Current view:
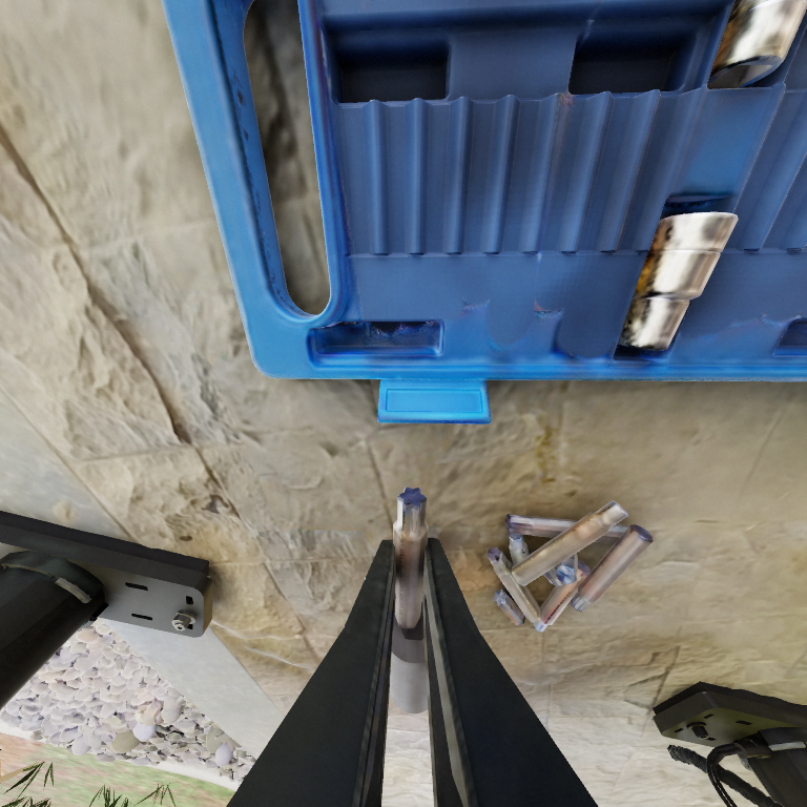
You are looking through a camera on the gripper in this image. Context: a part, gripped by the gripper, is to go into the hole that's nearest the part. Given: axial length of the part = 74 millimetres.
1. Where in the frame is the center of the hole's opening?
(414, 621)
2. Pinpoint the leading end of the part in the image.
(407, 615)
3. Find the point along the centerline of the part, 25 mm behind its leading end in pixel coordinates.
(408, 585)
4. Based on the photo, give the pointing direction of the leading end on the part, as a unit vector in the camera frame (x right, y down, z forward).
[-0.01, 0.86, 0.51]
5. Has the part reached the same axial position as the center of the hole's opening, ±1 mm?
Yes
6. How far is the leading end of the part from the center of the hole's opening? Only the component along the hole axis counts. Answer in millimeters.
0.8 mm
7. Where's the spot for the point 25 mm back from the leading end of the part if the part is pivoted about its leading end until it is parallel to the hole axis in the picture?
(407, 578)
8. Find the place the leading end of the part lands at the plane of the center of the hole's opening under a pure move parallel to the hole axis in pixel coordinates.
(407, 616)
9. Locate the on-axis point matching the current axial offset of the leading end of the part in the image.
(414, 620)
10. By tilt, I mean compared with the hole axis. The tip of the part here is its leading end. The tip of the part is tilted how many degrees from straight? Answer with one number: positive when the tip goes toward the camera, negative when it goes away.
-6°
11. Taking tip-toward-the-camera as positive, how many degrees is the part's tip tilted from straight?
-6 degrees
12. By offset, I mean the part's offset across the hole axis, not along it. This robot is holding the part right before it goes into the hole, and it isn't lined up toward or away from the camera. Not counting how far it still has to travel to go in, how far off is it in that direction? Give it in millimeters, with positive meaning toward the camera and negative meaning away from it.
-1.9 mm
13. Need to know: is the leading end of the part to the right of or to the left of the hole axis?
Left
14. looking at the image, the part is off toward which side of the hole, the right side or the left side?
the left side
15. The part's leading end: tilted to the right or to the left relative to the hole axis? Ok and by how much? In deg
Left, 1°
